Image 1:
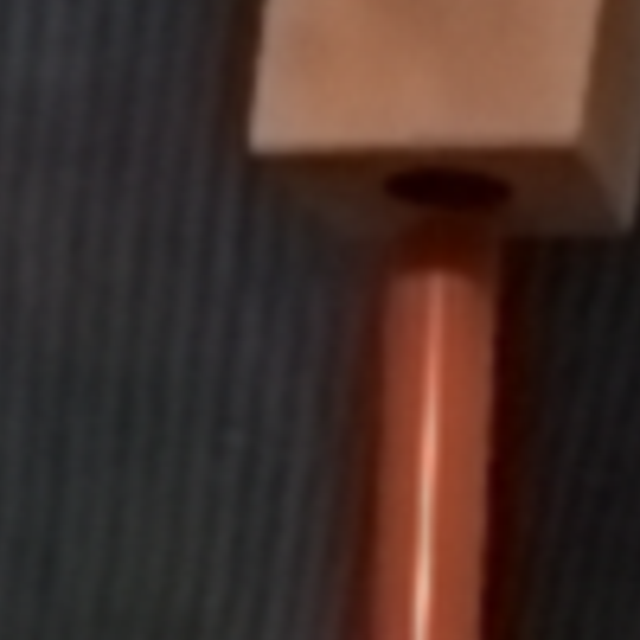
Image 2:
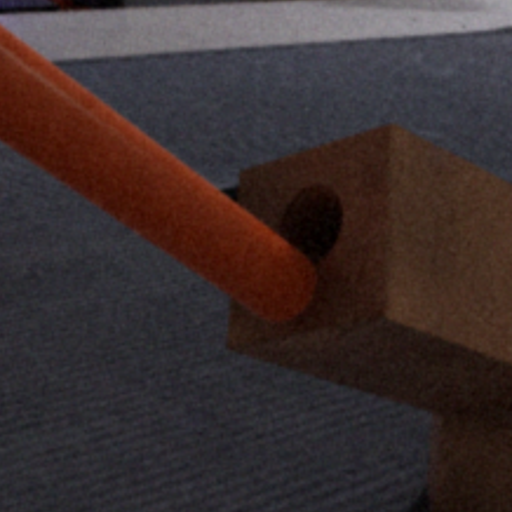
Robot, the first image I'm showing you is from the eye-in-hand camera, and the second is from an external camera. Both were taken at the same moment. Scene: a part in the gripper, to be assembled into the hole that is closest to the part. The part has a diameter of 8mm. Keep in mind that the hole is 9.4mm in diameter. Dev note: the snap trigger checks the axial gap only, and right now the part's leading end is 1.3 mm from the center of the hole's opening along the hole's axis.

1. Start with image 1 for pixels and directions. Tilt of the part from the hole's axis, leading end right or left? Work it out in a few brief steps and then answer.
Leading end at x=444, y=237
20 mm back along its center line: x=430, y=514
If it were straight, that would be at x=401, y=524
The difference has a component of 27.8 px right
At about 13.05 px/mm, that's 27.8 / 13.05 = 2.1 mm
Its back end leans asin(2.1 / 20) = 6° that way, so its leading end points left
Answer: left
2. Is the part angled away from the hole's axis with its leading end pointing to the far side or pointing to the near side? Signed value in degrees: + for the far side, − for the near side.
10
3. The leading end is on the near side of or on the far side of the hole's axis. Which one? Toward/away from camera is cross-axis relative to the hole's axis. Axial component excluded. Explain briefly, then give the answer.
Image 1: leading end at x=444, y=237, hole at x=447, y=189
Image 2: leading end at x=285, y=288, hole at x=309, y=225
Let g be the gap along the axis, d the offset away from image 1's camera, and s the offset to the right in image 1
s ≈ 0.3 mm
In image 1 it looks 3.1 mm out along the axis: 0.97 g + 0.25 d = 3.1
In image 2 it looks 7.1 mm across the axis (down is positive): 0.98 d - 0.18 s = 7.1
Solving: g = 1.3 mm, d = 7.3 mm
Answer: far side
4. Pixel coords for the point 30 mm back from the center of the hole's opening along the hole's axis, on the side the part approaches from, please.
x=381, y=634
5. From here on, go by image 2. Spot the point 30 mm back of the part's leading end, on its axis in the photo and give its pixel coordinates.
x=102, y=156
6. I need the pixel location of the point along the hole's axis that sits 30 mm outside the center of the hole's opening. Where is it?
x=93, y=136
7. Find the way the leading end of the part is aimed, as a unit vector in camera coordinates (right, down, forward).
[0.56, 0.48, 0.68]
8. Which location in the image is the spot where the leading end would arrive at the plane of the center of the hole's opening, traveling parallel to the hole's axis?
x=294, y=291
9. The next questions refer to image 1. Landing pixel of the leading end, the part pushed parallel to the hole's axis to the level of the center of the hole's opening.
x=447, y=217
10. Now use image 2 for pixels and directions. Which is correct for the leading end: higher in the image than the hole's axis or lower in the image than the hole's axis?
lower
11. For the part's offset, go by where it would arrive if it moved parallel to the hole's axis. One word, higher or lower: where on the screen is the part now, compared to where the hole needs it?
lower
